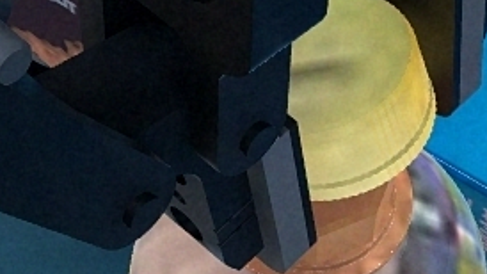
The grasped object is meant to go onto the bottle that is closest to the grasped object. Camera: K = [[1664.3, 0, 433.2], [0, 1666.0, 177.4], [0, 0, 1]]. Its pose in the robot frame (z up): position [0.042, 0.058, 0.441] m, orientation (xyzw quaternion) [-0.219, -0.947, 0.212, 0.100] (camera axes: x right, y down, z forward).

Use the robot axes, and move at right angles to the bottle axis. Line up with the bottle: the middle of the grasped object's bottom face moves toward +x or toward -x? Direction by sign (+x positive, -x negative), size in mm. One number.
3.7

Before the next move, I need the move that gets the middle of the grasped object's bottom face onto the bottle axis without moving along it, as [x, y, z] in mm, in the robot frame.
[3.7, 1.4, 0.0]

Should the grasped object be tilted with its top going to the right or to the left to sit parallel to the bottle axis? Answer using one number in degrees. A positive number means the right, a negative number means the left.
16

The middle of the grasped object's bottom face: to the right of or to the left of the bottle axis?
right

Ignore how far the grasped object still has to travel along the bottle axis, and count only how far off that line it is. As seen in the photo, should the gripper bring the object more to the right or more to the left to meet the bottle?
It should bring it more to the left.

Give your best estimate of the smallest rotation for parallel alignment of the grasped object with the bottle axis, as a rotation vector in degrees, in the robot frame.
[-18, -8, 0]

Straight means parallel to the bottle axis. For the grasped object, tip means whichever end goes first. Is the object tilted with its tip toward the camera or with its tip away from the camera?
It's tilted 12° with its tip toward the camera.

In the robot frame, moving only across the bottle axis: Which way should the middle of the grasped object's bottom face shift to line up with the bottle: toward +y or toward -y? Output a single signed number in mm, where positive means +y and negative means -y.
1.4

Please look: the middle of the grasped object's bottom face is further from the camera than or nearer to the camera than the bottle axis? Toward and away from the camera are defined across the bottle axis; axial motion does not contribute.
further

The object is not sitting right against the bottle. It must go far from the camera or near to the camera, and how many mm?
Near to the camera, by 3.0 mm.

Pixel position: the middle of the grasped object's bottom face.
[335, 121]

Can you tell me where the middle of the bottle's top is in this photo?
[315, 161]

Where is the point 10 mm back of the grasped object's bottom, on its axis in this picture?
[320, 75]

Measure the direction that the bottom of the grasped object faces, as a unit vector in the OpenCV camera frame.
[0.17, 0.62, 0.76]

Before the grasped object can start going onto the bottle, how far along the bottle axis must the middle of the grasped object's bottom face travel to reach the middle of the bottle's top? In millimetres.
7.8 mm

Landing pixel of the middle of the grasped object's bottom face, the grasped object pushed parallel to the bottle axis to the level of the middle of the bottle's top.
[333, 145]

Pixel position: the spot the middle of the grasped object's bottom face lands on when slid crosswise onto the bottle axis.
[316, 137]
